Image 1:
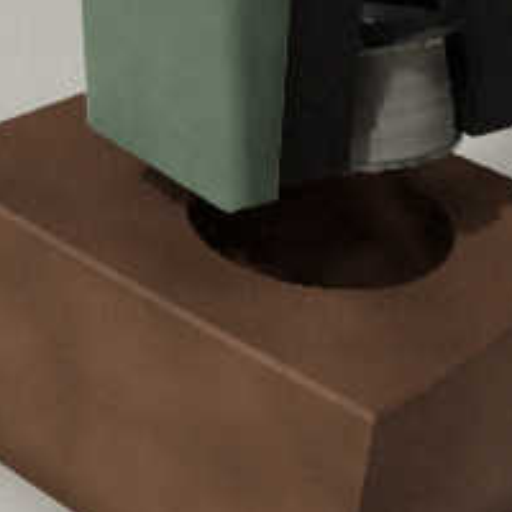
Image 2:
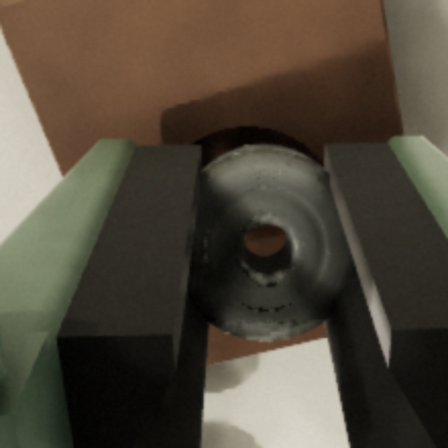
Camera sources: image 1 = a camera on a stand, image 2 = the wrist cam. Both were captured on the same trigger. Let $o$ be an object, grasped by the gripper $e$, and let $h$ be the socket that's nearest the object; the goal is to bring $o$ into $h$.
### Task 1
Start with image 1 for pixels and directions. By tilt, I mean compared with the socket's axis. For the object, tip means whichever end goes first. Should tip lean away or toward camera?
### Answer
away

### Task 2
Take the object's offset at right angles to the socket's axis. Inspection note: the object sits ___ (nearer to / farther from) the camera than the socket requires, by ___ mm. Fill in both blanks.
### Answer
Farther from, 1.8 mm

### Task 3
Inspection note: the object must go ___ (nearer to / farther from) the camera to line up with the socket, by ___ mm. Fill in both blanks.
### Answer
Nearer to, 1.8 mm

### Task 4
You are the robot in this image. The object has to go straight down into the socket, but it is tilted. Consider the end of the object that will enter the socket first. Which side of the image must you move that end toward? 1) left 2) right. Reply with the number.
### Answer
1

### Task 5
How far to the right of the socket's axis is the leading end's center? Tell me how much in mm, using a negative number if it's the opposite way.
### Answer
0.8

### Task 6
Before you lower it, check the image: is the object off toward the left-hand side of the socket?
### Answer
No
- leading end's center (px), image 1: (341, 149)
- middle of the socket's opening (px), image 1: (321, 218)
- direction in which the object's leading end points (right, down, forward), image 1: [0.04, 0.98, 0.21]
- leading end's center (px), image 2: (264, 233)
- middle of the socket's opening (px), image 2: (248, 218)
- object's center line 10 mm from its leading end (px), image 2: (266, 247)
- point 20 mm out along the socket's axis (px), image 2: (252, 291)
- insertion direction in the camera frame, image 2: [-0.07, -0.58, 0.81]
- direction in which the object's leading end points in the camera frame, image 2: [-0.06, -0.34, 0.94]
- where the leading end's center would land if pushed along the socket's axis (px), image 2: (262, 213)
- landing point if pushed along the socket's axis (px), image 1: (331, 210)

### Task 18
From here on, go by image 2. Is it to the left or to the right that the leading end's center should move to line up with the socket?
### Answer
left

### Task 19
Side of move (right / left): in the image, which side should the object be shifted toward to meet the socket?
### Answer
Left
